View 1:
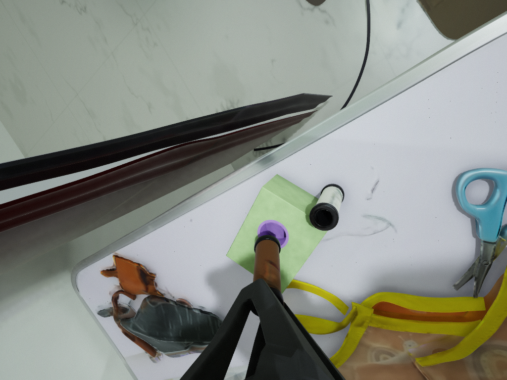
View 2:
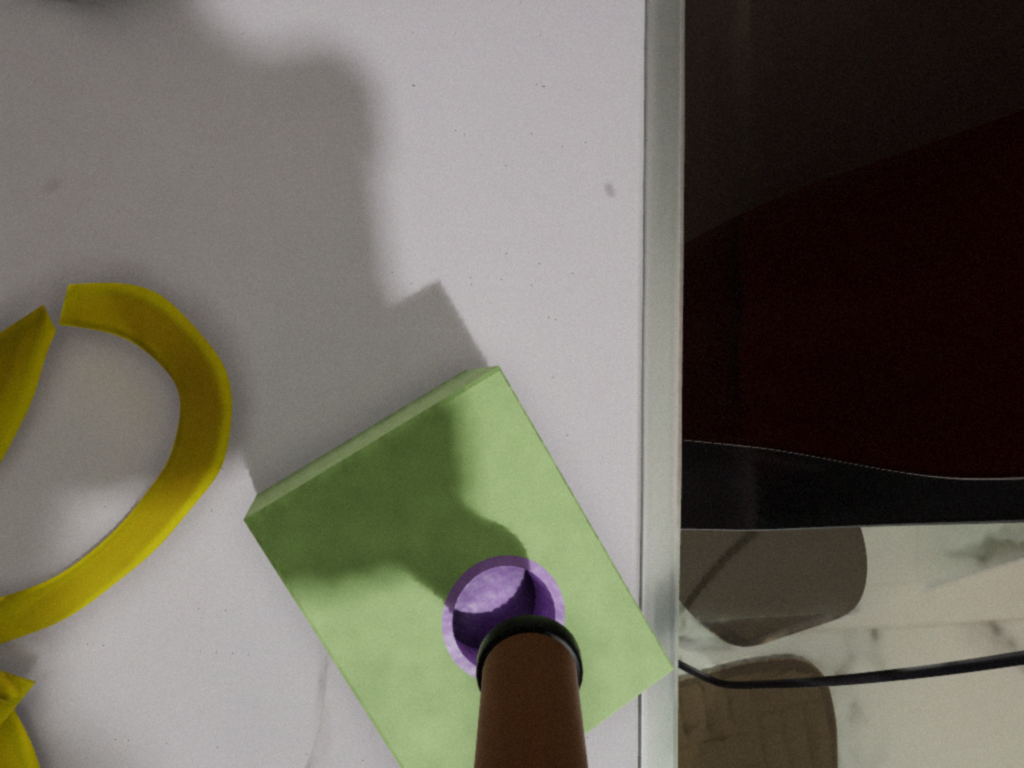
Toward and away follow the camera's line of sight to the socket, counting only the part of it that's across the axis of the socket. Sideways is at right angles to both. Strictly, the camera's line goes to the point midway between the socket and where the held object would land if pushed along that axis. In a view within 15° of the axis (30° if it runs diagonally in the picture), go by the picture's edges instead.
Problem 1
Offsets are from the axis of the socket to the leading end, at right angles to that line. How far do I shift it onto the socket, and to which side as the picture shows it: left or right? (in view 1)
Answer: 1 mm to the left

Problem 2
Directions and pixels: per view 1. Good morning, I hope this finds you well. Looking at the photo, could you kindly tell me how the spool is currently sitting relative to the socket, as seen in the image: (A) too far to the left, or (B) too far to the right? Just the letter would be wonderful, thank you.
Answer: B

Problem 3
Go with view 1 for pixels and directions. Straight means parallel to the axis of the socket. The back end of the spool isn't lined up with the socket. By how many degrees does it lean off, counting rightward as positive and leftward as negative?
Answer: +18°

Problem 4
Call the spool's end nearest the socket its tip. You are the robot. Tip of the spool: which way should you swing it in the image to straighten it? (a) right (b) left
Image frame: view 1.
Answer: a

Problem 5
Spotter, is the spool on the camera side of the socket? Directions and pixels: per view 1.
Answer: Yes
